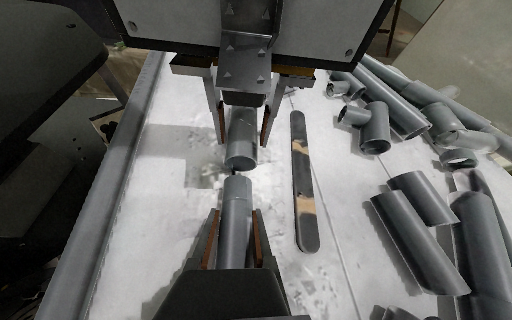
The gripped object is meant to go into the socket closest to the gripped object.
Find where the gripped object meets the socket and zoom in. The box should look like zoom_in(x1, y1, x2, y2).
zoom_in(160, 120, 350, 310)
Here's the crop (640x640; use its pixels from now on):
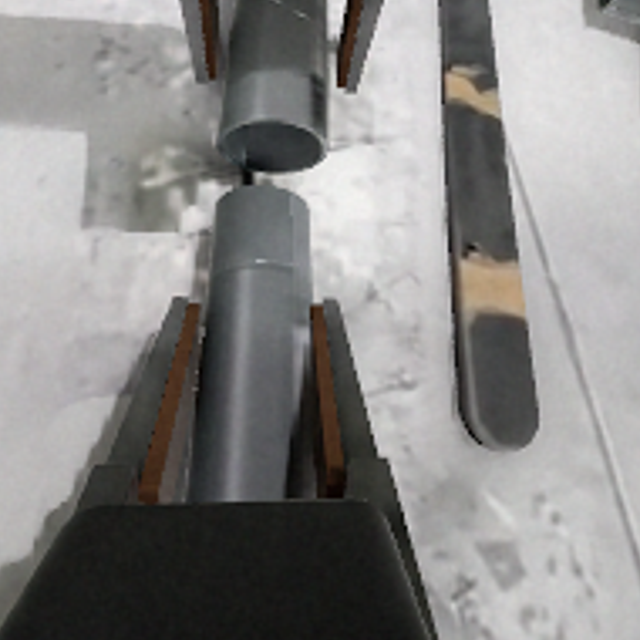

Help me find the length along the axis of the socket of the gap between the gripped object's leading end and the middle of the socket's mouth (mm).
18.1 mm

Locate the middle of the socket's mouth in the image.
x=272, y=147

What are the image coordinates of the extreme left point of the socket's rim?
x=221, y=144

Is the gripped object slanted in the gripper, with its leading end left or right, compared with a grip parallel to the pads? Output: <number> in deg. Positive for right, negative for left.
0

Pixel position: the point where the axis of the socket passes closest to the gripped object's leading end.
x=269, y=204

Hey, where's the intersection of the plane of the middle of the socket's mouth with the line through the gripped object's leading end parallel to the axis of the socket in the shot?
x=266, y=155

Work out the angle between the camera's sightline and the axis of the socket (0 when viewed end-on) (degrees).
61°

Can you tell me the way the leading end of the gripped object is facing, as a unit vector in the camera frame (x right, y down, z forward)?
[-0.03, -0.77, 0.64]

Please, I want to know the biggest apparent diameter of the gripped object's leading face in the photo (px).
96 px

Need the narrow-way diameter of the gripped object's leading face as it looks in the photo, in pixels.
50 px

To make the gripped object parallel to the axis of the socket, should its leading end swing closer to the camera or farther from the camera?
closer

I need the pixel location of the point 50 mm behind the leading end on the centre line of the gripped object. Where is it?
x=251, y=406

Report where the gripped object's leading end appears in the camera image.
x=262, y=211

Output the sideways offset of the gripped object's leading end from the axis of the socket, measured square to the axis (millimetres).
5.4 mm
